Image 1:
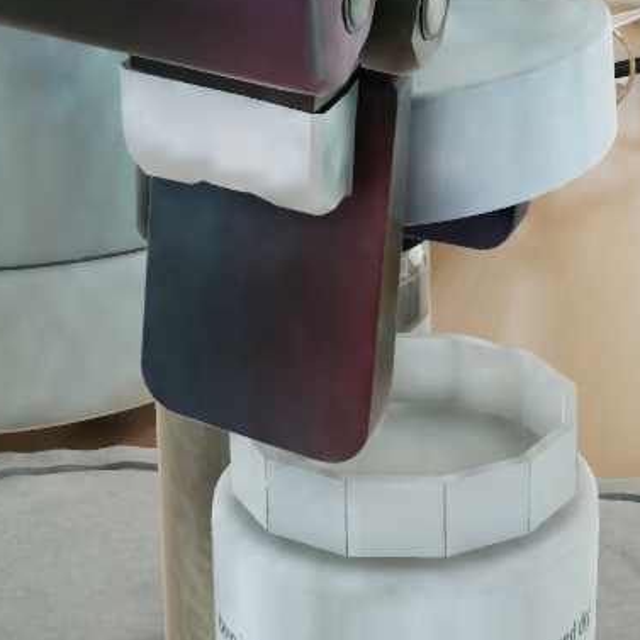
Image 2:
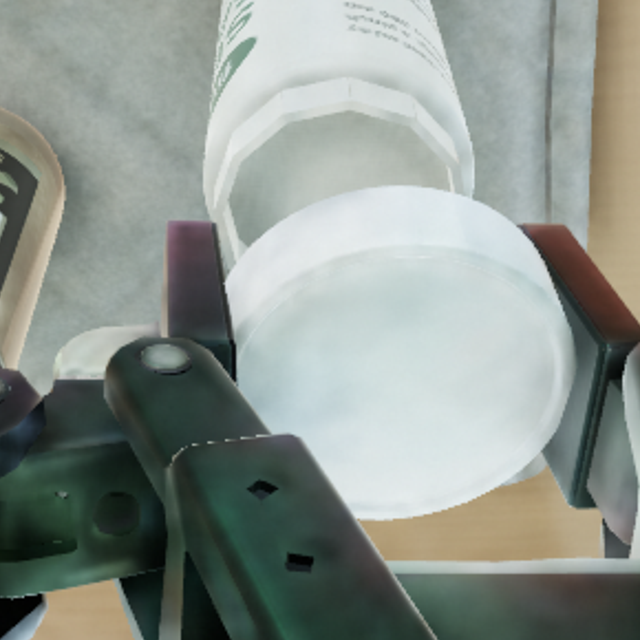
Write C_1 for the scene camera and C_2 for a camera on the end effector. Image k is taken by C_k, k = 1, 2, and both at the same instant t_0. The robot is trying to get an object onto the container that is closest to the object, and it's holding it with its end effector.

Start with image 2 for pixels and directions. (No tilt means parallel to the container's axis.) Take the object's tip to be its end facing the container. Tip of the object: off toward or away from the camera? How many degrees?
Toward, 5°
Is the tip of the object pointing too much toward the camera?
Yes
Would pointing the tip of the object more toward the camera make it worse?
Yes
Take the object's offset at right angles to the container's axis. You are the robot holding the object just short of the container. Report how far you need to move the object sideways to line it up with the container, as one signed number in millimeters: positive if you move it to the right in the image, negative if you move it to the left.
-4 mm
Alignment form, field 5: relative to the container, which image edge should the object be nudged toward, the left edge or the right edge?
Left edge
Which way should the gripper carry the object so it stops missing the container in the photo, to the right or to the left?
It should carry it to the left.
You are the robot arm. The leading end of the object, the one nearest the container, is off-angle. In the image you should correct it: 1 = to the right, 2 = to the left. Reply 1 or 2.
1
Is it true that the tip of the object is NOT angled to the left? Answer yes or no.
no
